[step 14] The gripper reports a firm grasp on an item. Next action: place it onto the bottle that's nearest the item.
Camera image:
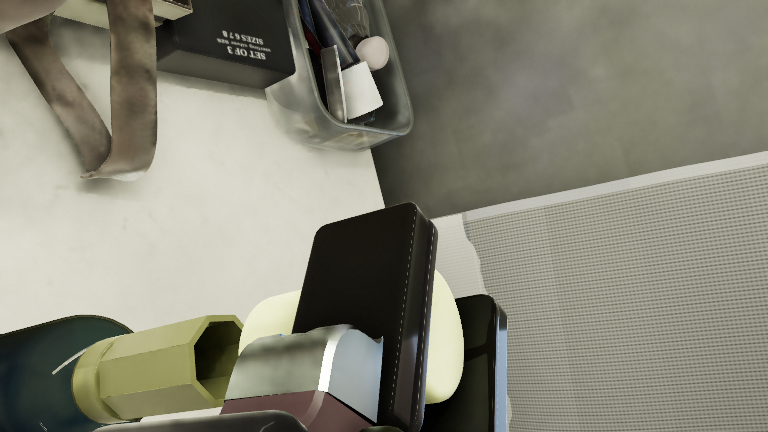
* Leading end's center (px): (279, 358)
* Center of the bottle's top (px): (225, 359)
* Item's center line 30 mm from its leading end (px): (411, 333)
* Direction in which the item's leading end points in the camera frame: [-0.86, 0.25, 0.45]
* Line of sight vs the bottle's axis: 43°
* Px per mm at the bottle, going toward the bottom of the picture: 4.7
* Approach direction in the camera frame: [-0.83, 0.24, 0.50]
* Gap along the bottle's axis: 17.6 mm
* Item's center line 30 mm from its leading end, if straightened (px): (407, 336)
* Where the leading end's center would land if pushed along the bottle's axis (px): (218, 368)

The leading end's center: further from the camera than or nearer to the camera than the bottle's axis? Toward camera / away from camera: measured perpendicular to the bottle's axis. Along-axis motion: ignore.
Nearer

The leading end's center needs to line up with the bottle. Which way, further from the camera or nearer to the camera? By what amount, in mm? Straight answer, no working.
Further, 2.4 mm

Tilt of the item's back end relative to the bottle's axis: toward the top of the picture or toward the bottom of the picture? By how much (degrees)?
Up, 1°

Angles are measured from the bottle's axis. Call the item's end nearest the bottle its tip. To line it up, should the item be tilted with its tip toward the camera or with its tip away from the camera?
Tilt it 3° with its tip away from the camera.

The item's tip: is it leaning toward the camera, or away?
toward
